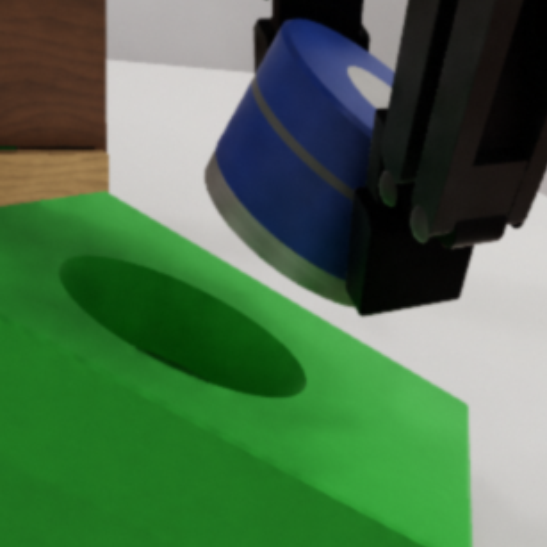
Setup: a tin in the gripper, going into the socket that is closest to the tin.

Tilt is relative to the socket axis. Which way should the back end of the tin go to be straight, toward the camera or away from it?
Away from the camera, by 14°.
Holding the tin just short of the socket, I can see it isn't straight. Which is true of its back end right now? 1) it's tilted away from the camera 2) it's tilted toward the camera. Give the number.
2
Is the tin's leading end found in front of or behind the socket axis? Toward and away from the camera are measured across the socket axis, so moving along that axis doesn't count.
Behind
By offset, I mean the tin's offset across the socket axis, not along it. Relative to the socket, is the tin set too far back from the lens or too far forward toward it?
Too far back from the lens, 8.1 mm.
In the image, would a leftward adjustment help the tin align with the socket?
Yes
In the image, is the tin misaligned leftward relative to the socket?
No
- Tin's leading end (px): (304,232)
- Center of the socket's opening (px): (192,325)
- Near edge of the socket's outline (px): (167,365)
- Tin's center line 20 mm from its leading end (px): (366,138)
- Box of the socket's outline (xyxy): [59, 255, 305, 397]
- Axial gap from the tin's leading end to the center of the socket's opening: 22.3 mm
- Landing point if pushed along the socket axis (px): (250,339)
